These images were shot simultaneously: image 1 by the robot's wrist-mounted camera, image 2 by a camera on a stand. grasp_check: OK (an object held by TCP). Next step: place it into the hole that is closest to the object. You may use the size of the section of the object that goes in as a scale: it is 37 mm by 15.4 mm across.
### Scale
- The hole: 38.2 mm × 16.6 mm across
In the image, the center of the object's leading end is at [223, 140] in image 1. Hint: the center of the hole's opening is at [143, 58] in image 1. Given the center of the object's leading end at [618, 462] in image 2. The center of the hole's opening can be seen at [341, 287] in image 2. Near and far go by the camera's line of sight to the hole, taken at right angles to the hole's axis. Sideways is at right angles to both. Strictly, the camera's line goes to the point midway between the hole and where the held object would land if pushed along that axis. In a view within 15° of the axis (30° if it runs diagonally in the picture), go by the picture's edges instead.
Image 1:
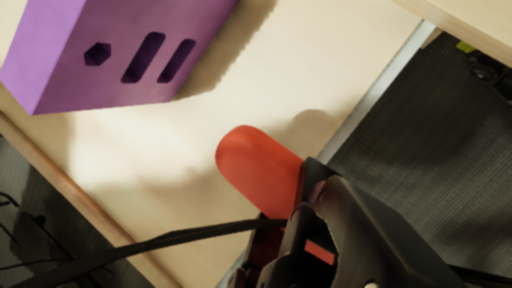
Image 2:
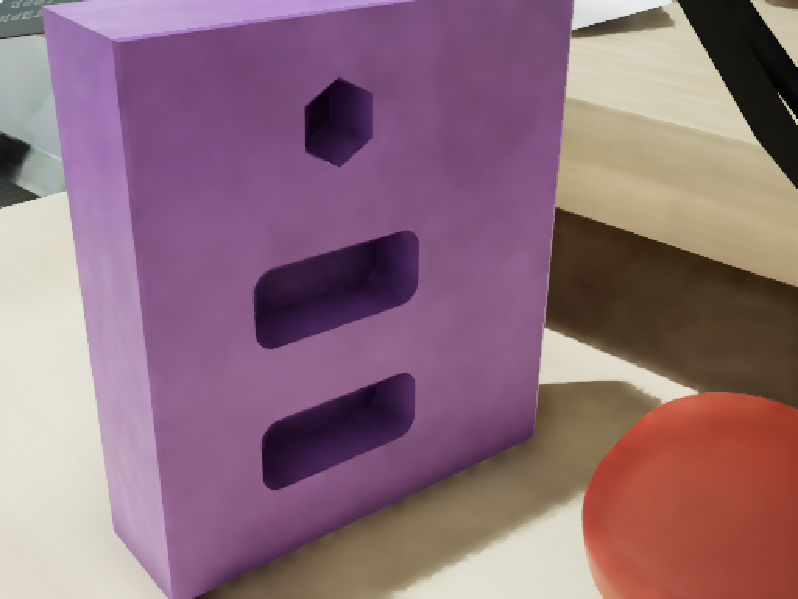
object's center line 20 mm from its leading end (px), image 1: [250, 162]
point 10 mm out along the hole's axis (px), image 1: [154, 70]
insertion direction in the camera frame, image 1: [-0.70, -0.70, 0.15]
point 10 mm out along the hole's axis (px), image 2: [372, 307]
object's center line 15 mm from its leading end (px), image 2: [709, 515]
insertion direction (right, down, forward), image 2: [-0.61, -0.37, 0.70]
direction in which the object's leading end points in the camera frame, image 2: [-0.69, -0.38, 0.61]
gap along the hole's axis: 69.5 mm
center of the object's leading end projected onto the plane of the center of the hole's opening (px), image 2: [342, 287]
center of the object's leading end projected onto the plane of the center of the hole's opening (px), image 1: [143, 58]

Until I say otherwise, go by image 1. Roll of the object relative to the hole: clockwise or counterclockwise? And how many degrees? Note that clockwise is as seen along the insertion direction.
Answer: 21° counterclockwise

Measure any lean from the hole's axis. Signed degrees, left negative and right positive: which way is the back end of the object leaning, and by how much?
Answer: +7°

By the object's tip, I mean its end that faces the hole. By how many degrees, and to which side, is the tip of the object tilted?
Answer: 7° to the left

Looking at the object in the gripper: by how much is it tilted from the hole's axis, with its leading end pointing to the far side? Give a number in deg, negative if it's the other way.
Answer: 0

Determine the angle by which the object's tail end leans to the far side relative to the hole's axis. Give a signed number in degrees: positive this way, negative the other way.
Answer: 0
